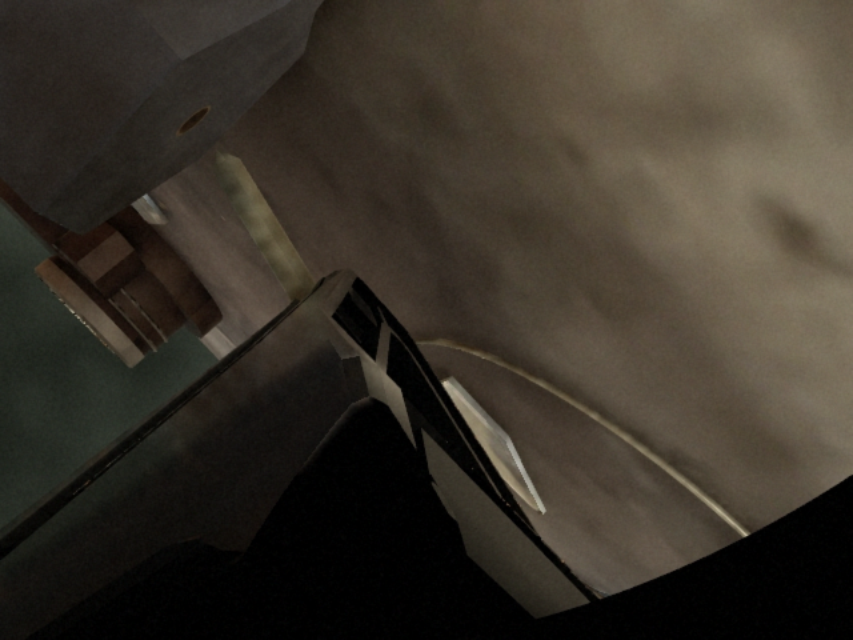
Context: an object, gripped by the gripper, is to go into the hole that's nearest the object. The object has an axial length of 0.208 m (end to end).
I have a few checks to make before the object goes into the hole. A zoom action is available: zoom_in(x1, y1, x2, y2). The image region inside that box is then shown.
zoom_in(140, 90, 390, 340)
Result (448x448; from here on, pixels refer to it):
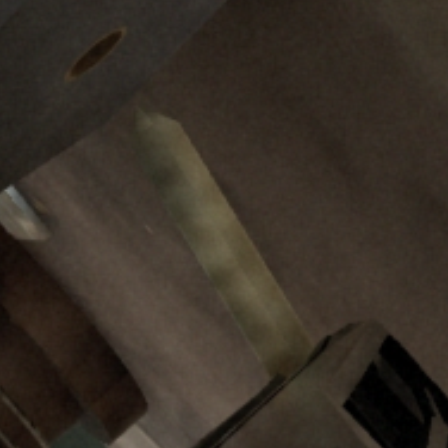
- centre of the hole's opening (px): (95, 54)
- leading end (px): (135, 103)
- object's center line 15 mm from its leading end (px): (237, 271)
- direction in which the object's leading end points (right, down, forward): [-0.53, -0.84, 0.14]
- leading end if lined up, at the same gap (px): (128, 90)
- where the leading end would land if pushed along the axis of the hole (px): (105, 70)
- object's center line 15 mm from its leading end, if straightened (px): (274, 257)

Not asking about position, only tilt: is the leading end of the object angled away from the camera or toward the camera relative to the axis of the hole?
away

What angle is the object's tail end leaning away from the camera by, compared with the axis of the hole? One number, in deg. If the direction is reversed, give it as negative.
-18

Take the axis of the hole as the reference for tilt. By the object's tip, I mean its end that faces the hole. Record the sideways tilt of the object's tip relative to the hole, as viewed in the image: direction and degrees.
Right, 10°

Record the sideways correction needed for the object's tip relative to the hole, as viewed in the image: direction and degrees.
Left, 10°

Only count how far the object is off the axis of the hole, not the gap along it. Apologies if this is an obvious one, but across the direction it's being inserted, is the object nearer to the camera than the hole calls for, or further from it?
further

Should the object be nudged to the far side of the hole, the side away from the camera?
No
